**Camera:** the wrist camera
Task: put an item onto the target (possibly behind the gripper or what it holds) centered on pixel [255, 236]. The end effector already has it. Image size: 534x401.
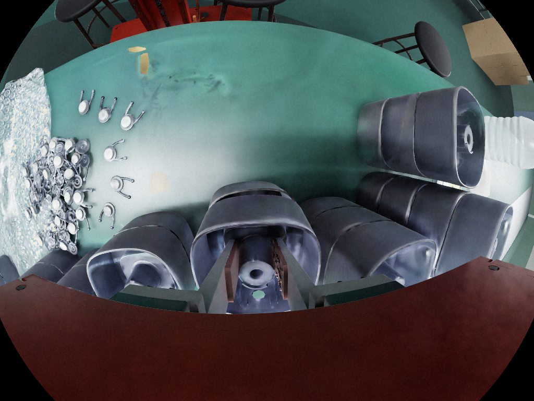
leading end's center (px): (255, 241)
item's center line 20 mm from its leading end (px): (256, 257)
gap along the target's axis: 10 mm
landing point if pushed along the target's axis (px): (253, 236)
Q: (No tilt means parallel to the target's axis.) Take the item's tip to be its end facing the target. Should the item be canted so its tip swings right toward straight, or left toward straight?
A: Left
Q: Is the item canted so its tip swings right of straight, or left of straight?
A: Right
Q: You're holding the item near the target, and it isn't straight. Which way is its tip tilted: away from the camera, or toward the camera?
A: toward
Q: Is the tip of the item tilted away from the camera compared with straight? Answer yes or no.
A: no
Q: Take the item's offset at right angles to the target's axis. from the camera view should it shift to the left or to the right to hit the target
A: to the right
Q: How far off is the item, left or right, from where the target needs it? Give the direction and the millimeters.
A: 1 mm left
